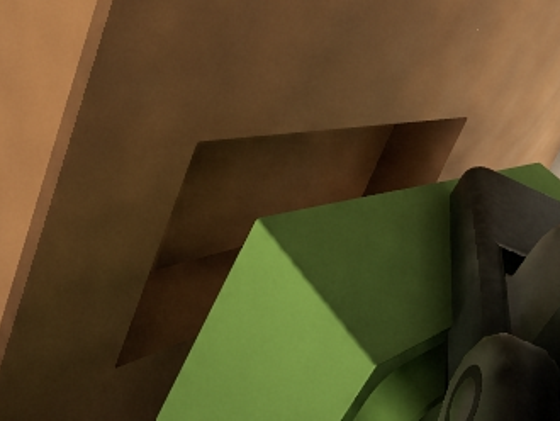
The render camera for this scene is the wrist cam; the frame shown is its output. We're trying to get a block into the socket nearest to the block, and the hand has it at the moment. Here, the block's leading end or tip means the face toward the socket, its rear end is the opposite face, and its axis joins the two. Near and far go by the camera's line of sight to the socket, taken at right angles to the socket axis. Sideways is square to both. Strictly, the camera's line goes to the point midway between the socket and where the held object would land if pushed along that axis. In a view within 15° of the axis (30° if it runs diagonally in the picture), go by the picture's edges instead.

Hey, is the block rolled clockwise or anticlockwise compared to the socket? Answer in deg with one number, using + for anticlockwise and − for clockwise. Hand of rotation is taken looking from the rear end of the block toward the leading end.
2.0
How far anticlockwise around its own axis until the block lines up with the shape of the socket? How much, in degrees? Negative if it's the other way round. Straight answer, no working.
-2.0
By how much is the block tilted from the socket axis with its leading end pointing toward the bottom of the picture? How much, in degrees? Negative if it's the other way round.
-7.5
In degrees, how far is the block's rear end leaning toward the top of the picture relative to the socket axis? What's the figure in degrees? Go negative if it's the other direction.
-7.5
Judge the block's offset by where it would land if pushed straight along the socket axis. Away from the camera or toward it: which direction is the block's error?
Toward the camera.
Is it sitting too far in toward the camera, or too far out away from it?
Too far in toward the camera
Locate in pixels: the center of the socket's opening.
(330, 215)
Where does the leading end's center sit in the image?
(387, 264)
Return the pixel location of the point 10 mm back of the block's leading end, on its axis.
(432, 314)
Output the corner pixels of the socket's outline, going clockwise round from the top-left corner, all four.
(197, 141), (468, 116), (401, 254), (114, 369)
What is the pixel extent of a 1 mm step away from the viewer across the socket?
2.9
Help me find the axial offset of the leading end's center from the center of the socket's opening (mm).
14
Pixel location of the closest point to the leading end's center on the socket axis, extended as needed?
(392, 266)
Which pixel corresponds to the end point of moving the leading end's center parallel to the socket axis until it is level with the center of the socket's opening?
(323, 212)
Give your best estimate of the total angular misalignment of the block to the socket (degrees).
7.5
